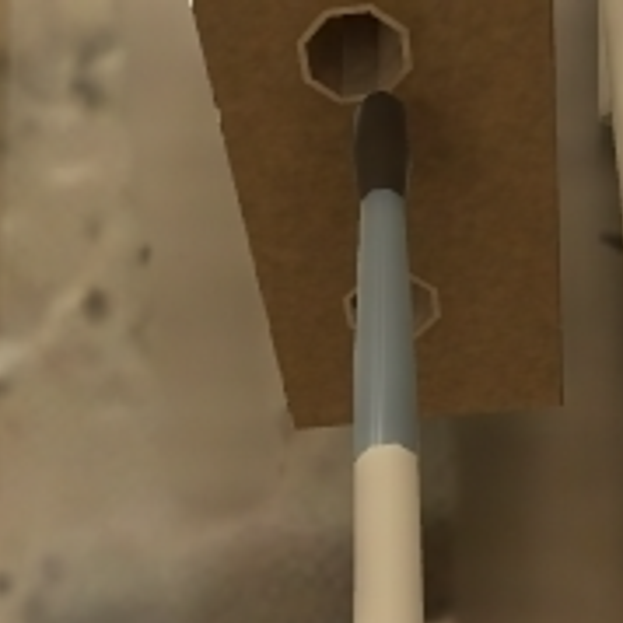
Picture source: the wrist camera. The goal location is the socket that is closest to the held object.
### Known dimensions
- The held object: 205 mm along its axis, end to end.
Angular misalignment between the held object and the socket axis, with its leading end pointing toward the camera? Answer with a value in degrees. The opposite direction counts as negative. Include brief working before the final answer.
Leading end at (380, 90)
50 mm back along its center line: (387, 442)
If it were straight, that would be at (383, 469)
The difference has a component of 25.9 px toward the camera
At about 6.88 px/mm, that's 25.9 / 6.88 = 3.8 mm
Its rear end leans asin(3.8 / 50) = 4° that way, so its leading end points away from the camera
So: -4
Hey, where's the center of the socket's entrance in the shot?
(354, 55)
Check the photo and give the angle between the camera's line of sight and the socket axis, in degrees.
40 degrees
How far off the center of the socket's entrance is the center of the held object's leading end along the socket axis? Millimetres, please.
1.2 mm
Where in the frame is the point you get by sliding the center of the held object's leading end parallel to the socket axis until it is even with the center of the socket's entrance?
(380, 82)
